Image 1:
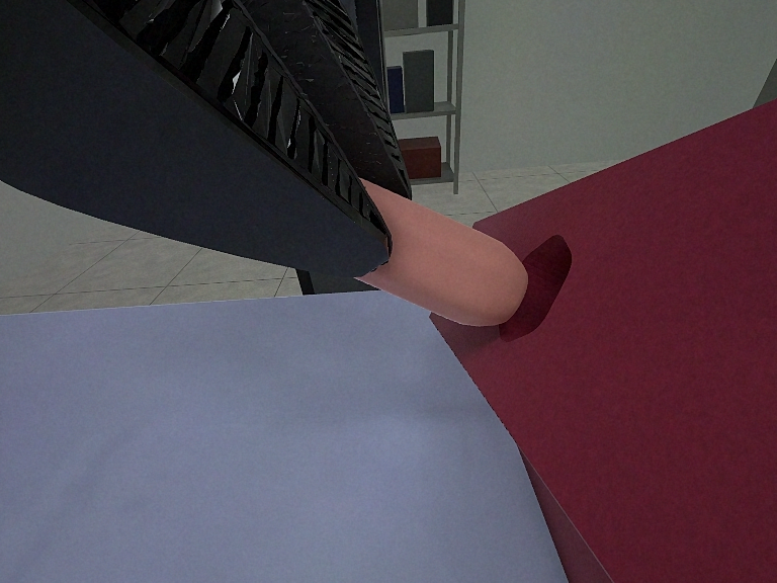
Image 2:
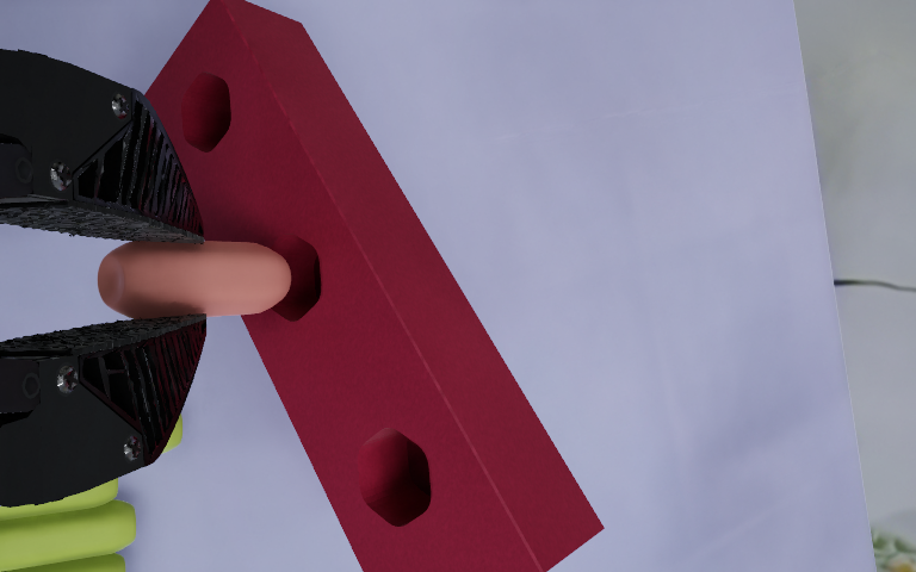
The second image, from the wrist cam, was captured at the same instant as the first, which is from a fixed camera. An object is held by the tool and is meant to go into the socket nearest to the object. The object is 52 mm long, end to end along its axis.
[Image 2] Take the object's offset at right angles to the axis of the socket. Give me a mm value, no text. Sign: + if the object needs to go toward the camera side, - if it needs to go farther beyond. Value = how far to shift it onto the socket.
3.9
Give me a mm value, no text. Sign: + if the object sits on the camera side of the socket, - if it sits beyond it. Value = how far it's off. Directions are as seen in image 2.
-3.9
